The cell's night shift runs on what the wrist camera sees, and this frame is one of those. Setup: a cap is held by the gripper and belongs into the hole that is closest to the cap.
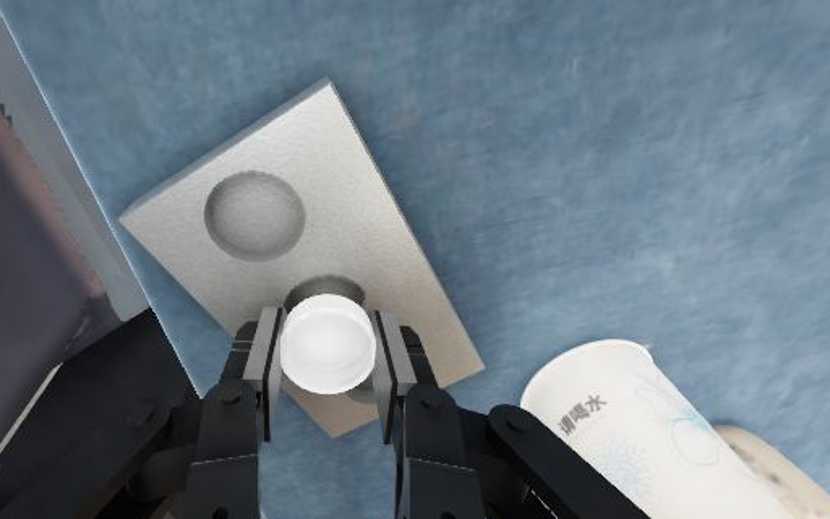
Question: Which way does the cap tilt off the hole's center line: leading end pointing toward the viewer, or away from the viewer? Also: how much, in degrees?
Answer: away, 11 degrees
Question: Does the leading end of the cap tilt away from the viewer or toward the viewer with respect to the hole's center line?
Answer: away
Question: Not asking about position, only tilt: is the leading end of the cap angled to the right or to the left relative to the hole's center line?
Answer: right
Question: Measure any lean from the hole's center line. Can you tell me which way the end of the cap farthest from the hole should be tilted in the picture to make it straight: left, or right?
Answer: Right
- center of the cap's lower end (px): (327, 331)
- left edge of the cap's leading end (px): (285, 336)
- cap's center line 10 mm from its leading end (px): (327, 347)
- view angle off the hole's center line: 39 degrees
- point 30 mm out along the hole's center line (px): (334, 369)
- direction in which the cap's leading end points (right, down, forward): [-0.01, -0.30, 0.95]
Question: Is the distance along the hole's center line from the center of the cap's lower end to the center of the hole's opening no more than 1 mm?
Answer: no
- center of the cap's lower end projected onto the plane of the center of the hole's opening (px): (324, 310)
